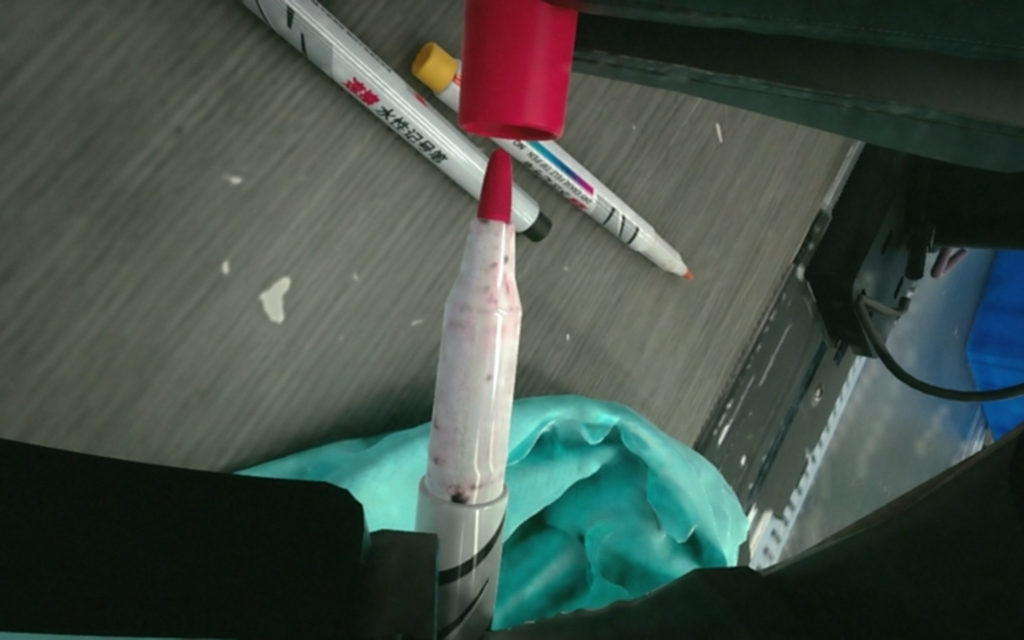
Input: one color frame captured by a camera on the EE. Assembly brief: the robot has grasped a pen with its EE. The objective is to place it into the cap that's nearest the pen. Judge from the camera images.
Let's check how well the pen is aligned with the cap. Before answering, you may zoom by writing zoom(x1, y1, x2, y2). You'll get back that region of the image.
zoom(330, 30, 780, 480)
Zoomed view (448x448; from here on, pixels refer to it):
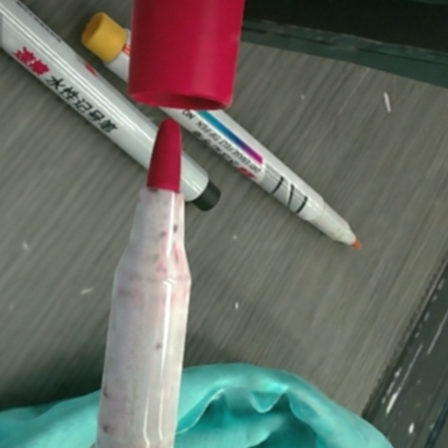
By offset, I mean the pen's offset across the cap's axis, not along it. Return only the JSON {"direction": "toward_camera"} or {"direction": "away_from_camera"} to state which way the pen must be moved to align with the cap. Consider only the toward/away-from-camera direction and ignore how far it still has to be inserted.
{"direction": "away_from_camera"}
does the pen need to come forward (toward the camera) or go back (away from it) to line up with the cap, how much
back, 1.9 mm
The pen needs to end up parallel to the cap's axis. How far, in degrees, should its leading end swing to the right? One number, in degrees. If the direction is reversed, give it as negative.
-1
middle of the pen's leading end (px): (170, 118)
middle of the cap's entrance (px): (179, 102)
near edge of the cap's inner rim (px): (180, 94)
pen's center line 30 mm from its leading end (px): (139, 401)
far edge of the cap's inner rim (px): (178, 108)
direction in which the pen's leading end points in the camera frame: [0.12, -0.98, -0.17]
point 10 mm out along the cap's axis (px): (170, 199)
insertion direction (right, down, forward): [0.10, -0.98, -0.17]
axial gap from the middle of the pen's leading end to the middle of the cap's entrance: 1.9 mm
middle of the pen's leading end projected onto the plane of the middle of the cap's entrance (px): (172, 98)
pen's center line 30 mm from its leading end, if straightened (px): (145, 401)
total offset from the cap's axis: 2.0 mm
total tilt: 1°
